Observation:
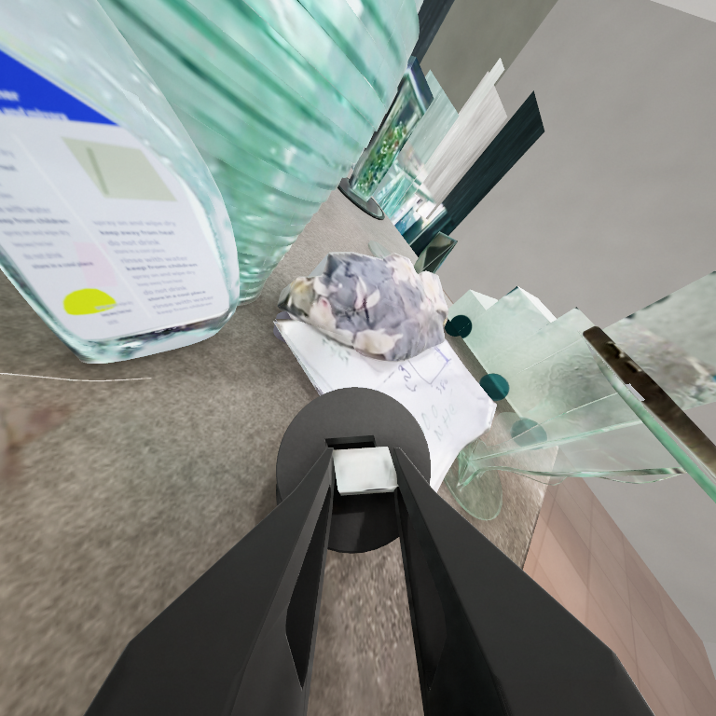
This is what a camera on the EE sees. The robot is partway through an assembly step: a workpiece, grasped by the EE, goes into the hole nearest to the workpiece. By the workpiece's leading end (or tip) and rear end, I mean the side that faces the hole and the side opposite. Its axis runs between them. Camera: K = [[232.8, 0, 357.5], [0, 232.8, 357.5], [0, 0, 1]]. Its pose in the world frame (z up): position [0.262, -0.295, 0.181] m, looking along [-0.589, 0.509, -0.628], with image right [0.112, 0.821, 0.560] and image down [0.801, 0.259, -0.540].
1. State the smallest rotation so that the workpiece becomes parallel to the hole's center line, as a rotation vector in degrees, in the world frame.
[1, 0, 0]
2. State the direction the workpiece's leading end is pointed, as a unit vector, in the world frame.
[0.01, 0.57, -0.82]
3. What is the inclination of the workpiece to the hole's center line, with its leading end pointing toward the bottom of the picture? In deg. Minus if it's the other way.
+1
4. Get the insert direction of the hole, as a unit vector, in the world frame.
[0.00, 0.59, -0.81]
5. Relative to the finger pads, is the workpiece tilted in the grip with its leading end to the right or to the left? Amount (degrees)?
0°
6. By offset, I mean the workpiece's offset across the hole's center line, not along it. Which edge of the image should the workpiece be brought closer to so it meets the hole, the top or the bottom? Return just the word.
top
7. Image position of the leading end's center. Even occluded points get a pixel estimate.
[364, 475]
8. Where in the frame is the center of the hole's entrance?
[352, 453]
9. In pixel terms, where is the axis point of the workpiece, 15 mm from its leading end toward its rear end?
[364, 468]
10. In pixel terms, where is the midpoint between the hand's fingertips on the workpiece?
[363, 457]
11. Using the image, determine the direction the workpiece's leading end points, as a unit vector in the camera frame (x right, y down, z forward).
[0.01, 0.60, 0.80]
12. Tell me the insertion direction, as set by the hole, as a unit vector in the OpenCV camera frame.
[0.03, 0.59, 0.81]
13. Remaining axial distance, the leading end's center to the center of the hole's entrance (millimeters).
Unclear when looking along the axis: roughly 0 to 8 mm. A look from the side would settle it.
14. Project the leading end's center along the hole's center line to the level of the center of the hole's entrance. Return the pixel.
[364, 475]
